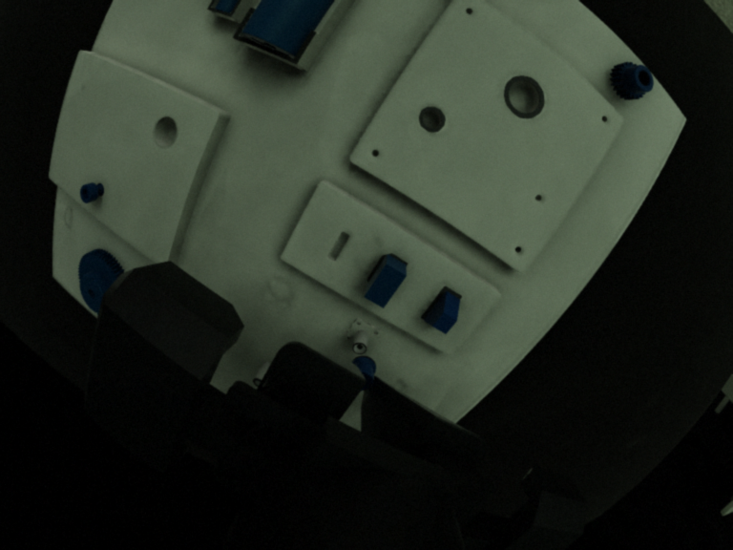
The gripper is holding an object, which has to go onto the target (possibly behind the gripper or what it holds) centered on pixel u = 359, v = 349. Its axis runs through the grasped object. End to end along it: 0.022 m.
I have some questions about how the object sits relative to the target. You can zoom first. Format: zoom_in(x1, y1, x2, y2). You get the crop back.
zoom_in(310, 300, 410, 400)
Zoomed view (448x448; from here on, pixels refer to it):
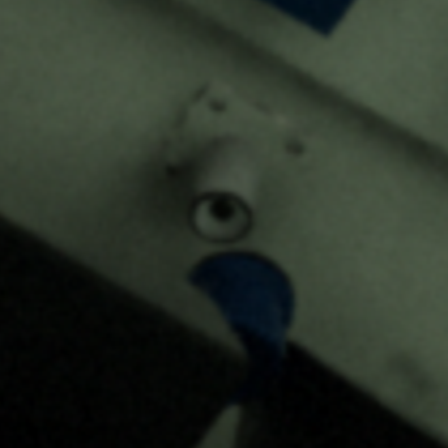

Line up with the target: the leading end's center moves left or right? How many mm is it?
Left, 4.2 mm

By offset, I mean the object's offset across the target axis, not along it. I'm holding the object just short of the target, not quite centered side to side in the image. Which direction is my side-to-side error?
Rightward.

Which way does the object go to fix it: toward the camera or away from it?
Toward the camera, 5.0 mm.

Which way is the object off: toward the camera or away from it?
Away from the camera, 5.0 mm.

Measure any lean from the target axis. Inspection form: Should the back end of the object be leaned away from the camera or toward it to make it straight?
The back end should be leaned 6° away from the camera.

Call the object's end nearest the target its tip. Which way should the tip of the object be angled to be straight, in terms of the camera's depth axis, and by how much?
Toward the camera, 6°
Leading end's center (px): [238, 295]
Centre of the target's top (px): [220, 219]
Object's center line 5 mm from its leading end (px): [234, 317]
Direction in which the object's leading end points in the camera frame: [0.09, -0.28, 0.96]
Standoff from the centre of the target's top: 8.6 mm
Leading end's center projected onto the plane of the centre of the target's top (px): [245, 256]
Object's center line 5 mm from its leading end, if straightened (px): [234, 320]
